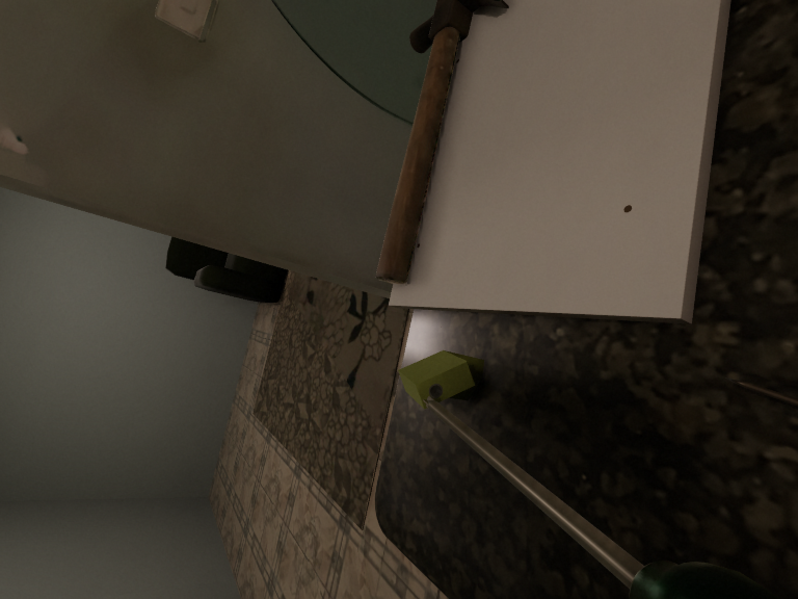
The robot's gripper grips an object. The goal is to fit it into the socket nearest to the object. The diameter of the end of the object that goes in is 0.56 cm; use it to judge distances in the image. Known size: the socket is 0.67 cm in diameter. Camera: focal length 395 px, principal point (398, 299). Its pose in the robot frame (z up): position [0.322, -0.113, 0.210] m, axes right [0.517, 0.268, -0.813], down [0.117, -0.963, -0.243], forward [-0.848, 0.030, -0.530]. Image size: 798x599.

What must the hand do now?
Move the object 8 mm to the right and 3 mm toward the top of the picture. Then slide it straight in.
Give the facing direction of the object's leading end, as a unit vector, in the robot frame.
[-0.96, -0.01, -0.29]
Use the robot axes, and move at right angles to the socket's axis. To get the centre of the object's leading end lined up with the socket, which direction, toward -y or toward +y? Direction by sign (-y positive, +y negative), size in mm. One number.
-5
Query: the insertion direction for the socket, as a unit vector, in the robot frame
[-0.96, 0.00, -0.29]
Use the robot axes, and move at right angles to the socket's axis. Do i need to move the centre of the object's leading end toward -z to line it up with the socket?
yes
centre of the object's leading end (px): (427, 400)
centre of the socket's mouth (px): (435, 391)
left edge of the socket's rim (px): (430, 391)
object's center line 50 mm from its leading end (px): (467, 434)
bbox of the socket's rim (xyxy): [430, 385, 441, 396]
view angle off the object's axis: 25.2 degrees
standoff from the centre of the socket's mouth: 8 mm
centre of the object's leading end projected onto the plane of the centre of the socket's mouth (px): (422, 396)
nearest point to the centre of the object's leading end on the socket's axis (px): (440, 394)
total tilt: 0.6 degrees
